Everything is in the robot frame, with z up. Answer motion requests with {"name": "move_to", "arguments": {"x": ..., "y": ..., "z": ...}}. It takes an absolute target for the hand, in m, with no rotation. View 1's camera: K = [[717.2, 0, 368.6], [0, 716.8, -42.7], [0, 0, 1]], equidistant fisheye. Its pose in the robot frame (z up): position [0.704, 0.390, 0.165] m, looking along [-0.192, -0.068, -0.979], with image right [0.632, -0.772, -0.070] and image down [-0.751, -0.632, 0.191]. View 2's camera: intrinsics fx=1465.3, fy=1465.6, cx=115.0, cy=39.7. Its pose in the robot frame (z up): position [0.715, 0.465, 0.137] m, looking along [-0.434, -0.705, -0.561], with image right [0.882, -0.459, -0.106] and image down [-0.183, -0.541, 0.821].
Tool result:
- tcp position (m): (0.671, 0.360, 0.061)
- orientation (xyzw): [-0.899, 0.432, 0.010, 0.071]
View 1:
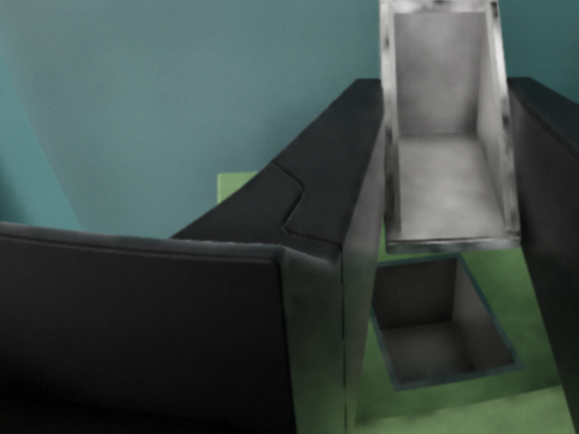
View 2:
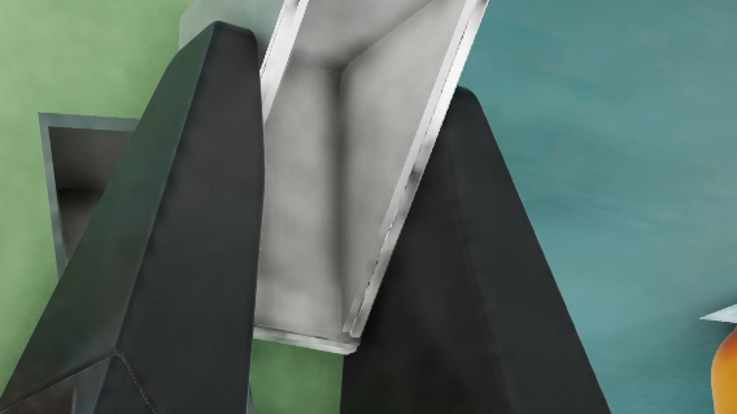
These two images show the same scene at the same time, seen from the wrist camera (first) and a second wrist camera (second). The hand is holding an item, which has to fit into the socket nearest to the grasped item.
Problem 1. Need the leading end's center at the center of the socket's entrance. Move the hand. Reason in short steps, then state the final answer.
Now at (0.671, 0.360, 0.061)
Move by (-0.021, -0.017, -0.002)
x: 0.671 - 0.021 = 0.650
y: 0.360 - 0.017 = 0.343
z: 0.061 - 0.002 = 0.059
Answer: {"name": "move_to", "arguments": {"x": 0.650, "y": 0.343, "z": 0.059}}
